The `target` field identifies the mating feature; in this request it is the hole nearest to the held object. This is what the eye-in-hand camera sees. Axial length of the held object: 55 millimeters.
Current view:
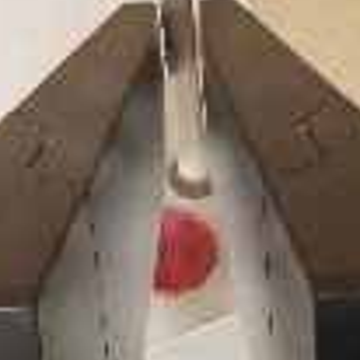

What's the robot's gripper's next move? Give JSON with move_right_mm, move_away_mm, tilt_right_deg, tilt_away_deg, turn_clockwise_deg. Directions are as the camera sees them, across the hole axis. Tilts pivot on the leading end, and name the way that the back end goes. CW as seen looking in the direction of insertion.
{"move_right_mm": -4.5, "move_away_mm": 1.6, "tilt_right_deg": 0, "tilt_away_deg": -1, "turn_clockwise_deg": 0}
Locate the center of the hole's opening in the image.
[167, 250]
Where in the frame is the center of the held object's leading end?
[195, 183]
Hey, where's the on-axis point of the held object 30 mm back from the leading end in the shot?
[177, 19]
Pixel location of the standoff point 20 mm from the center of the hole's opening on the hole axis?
[154, 155]
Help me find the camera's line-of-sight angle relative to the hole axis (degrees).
34°
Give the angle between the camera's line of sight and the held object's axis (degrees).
36°
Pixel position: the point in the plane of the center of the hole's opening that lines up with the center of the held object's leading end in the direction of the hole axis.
[204, 258]
